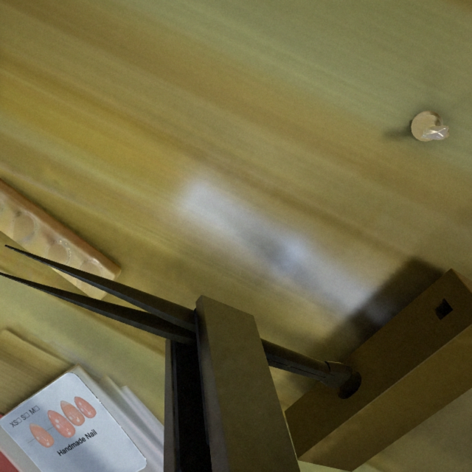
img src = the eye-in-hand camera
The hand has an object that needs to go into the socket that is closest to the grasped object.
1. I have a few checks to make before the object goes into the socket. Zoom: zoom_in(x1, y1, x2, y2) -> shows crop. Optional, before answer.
zoom_in(260, 320, 380, 440)
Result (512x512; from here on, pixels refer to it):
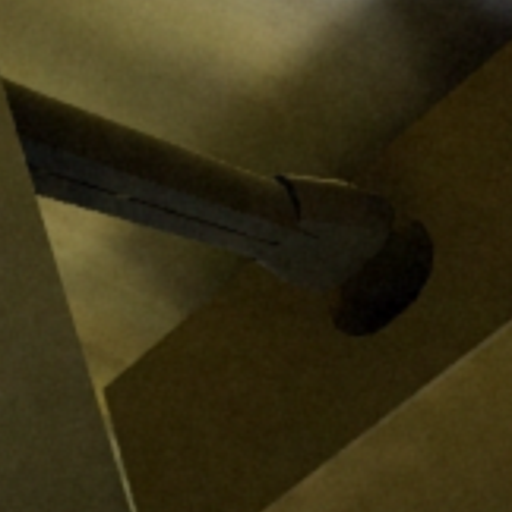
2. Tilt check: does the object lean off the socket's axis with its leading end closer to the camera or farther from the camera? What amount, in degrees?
1° closer
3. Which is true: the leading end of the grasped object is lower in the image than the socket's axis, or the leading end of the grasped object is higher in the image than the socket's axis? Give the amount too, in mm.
2.2 mm higher
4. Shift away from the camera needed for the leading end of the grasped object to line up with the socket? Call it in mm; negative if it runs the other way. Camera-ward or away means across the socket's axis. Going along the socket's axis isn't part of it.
-2.5
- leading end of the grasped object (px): (358, 247)
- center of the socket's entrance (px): (380, 278)
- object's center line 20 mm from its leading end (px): (217, 199)
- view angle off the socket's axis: 43°
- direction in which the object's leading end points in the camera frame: [0.81, 0.39, 0.45]
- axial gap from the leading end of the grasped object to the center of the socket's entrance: 1.4 mm
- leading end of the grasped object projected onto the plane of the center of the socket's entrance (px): (367, 251)
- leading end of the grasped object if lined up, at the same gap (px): (370, 275)
